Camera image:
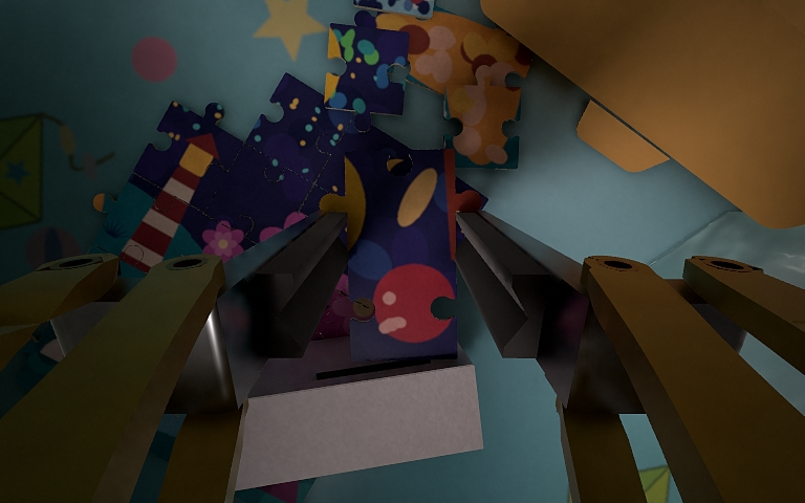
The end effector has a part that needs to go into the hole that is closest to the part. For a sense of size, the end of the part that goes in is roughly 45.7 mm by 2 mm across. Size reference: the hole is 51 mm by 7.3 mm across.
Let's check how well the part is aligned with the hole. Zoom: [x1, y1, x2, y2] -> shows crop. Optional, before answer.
[200, 80, 540, 420]
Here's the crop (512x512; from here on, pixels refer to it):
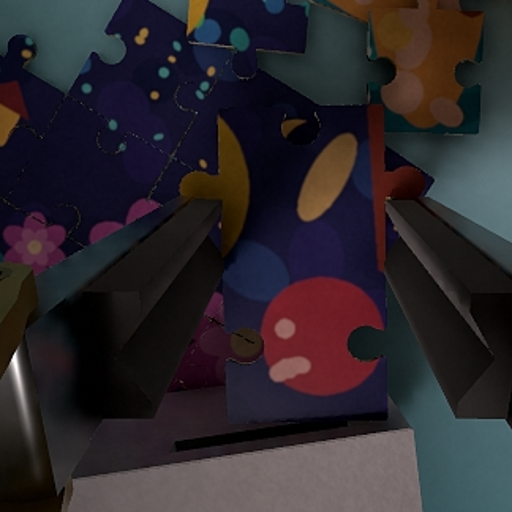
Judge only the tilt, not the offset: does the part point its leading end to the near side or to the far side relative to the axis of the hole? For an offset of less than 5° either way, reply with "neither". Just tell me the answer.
neither
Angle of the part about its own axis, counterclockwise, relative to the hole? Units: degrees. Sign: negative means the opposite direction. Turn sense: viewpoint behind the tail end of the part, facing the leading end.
-4
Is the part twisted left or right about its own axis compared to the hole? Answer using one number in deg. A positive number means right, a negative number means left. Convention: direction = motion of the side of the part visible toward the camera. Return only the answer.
-4
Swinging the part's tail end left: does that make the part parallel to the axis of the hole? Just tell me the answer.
yes
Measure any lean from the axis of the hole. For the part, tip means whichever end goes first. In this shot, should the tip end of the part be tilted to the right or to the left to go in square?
It should be tilted to the right.
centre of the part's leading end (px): (307, 420)
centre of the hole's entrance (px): (261, 433)
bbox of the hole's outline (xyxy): [168, 415, 350, 453]
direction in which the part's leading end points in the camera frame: [0.02, 1.00, 0.04]
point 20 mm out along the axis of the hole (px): (252, 365)
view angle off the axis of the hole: 67°
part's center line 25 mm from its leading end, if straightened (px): (296, 335)
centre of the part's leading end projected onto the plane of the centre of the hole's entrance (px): (308, 428)
